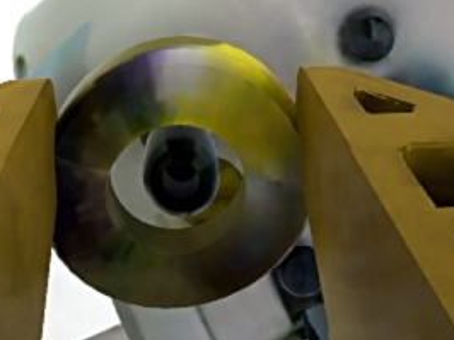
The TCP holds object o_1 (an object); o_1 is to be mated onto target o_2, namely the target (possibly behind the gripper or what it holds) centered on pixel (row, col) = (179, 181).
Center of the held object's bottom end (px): [173, 165]
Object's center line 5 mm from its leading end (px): [173, 188]
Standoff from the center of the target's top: 0.0087 m
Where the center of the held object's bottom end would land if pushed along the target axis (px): [173, 141]
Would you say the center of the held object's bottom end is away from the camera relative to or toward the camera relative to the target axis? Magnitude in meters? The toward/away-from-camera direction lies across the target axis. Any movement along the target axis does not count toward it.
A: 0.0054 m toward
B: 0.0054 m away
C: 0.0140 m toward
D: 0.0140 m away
A
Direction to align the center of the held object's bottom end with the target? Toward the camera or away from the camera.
Away
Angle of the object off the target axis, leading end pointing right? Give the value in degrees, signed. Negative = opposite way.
-1
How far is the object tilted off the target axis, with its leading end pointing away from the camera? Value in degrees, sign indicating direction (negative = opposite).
-11
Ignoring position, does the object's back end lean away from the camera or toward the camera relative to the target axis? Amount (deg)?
Away, 11 degrees
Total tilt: 11 degrees
